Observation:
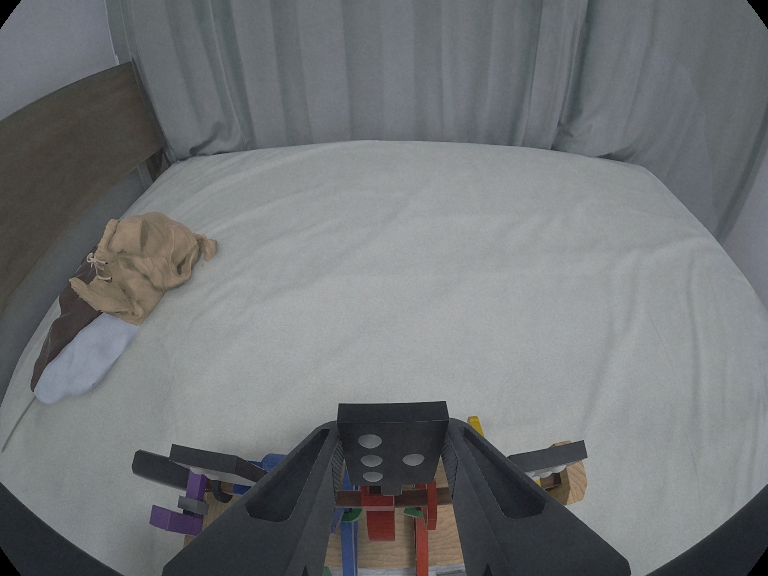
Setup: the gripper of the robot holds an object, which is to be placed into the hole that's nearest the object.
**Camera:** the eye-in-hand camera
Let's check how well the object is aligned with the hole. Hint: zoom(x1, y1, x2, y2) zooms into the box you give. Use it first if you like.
zoom(360, 430, 460, 530)
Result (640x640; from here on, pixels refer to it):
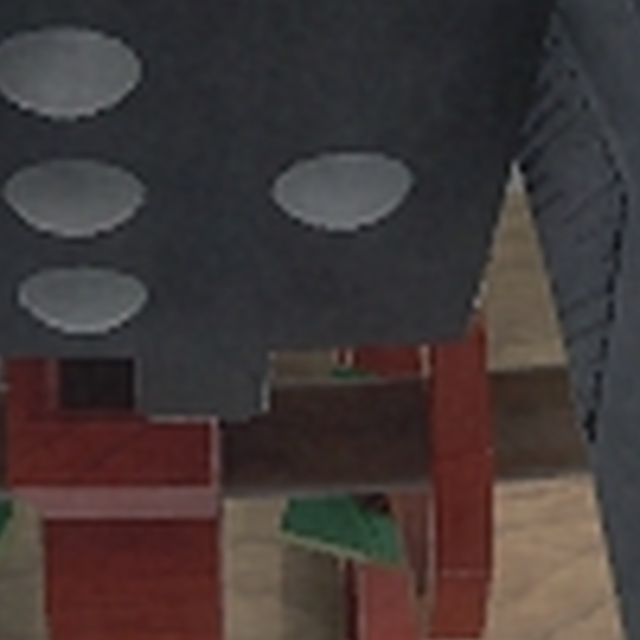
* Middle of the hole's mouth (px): (109, 366)
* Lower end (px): (199, 398)
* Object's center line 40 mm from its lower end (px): (207, 91)
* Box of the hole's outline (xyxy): [36, 317, 184, 414]
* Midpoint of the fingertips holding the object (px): (206, 36)
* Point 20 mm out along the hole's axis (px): (90, 316)
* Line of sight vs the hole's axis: 10°
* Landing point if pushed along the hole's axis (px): (202, 419)

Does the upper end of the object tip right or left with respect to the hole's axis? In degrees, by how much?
Right, 2°

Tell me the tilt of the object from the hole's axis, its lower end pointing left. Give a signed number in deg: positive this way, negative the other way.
+2

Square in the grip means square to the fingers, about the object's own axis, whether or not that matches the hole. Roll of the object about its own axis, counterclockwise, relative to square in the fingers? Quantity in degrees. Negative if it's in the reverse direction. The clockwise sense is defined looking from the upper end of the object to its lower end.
+1

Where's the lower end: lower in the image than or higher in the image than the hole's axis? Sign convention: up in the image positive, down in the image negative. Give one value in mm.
-4.0

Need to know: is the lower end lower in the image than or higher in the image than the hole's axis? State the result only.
Lower

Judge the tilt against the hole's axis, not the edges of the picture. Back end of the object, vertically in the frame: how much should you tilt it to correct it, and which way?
14°, down

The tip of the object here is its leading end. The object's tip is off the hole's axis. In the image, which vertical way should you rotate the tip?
Up
